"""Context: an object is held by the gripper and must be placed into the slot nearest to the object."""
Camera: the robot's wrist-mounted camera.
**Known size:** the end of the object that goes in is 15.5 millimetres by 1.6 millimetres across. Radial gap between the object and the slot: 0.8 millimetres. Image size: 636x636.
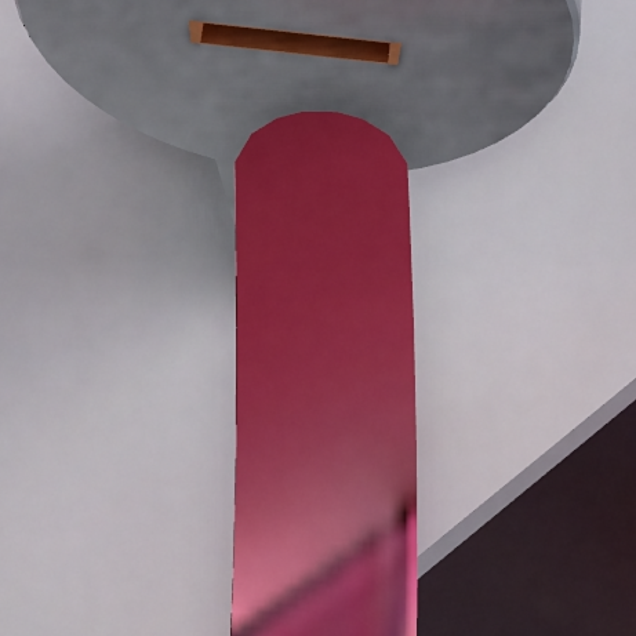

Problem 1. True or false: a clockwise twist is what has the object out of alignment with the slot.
True

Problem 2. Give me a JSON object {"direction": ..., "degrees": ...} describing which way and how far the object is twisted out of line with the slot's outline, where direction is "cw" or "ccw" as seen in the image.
{"direction": "cw", "degrees": 5}

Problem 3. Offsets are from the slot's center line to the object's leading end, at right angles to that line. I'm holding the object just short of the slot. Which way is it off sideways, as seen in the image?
Right.

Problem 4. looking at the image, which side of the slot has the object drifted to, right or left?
right

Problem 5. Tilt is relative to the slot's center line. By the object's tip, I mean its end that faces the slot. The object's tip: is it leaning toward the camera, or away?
toward

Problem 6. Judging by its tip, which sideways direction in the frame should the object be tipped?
Right

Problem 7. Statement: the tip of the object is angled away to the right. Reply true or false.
false

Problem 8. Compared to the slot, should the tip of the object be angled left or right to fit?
Right.
